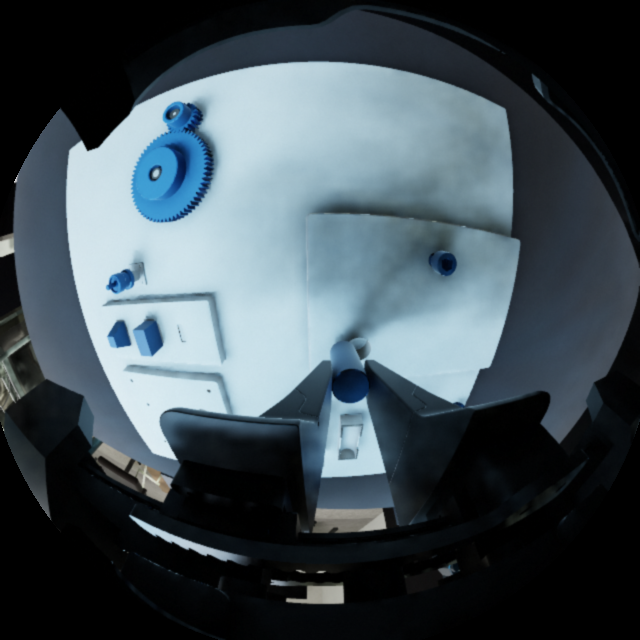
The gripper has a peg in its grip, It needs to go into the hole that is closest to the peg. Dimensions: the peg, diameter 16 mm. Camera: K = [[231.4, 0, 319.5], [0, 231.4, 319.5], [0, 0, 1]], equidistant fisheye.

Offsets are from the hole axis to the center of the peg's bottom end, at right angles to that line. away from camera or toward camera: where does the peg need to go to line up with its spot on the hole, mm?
away from camera, 2.9 mm

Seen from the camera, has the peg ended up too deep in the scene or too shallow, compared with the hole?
Too shallow

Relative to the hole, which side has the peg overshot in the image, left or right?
Left

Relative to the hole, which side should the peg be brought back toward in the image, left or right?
Right

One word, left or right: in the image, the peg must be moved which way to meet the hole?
right

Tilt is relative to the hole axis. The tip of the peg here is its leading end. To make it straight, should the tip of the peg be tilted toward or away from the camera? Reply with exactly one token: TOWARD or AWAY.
TOWARD
